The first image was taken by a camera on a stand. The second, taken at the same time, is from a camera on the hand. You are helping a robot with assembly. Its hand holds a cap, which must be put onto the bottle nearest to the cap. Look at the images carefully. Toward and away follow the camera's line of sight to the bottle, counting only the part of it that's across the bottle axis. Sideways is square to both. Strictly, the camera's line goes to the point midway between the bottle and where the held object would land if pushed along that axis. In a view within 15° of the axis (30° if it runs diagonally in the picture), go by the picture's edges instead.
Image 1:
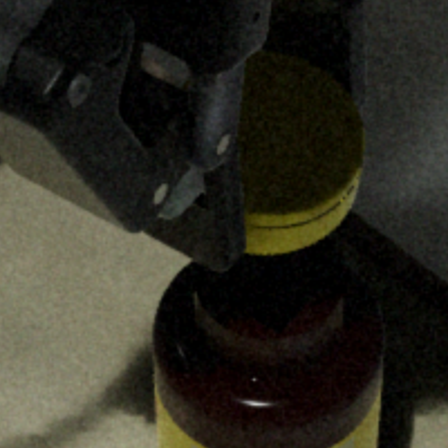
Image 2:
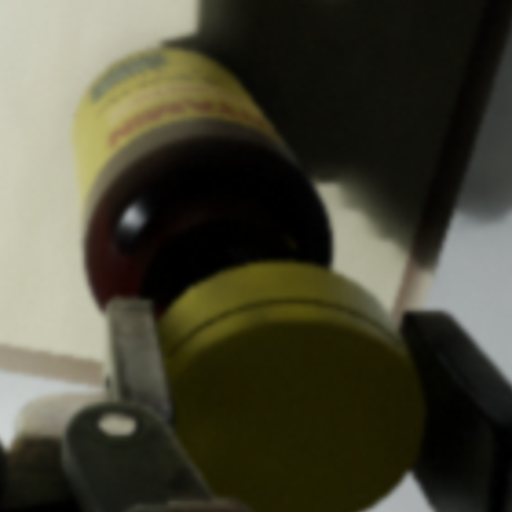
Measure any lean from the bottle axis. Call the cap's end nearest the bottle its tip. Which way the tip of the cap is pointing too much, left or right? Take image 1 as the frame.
It points too much to the left.
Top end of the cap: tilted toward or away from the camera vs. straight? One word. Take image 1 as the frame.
toward
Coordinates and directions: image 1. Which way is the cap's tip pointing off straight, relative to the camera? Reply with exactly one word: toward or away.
away
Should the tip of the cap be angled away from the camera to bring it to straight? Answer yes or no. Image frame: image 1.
no
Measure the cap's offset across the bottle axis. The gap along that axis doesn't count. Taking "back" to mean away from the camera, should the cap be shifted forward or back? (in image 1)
forward
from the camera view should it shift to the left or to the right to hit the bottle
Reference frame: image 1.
to the right
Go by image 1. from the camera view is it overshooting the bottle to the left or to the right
to the left
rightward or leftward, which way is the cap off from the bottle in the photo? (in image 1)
leftward
